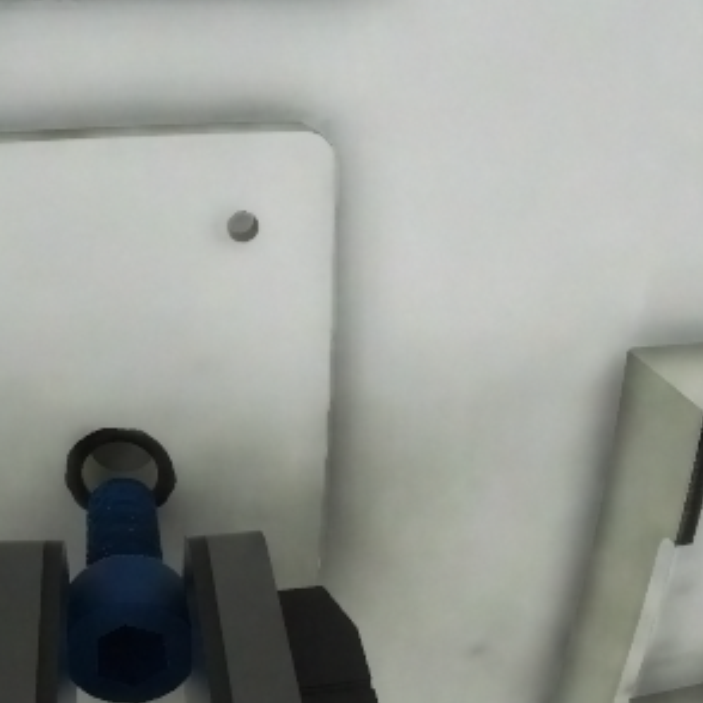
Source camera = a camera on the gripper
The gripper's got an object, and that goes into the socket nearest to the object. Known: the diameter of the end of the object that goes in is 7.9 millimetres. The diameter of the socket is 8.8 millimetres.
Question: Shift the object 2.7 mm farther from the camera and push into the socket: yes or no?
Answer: No. That move goes the wrong way. Tilt the object's back end 4 deg left, pivoting on its leading end. Shift the object 2.7 mm closer to the camera. Then slide it straight in.
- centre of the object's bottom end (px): (121, 505)
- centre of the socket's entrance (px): (119, 475)
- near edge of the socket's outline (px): (122, 441)
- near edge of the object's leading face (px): (123, 475)
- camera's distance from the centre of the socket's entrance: 10.6 cm
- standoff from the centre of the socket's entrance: 2.2 mm
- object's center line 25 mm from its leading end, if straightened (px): (111, 641)
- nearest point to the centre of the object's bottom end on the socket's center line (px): (119, 484)
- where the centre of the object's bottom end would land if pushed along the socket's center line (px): (122, 495)
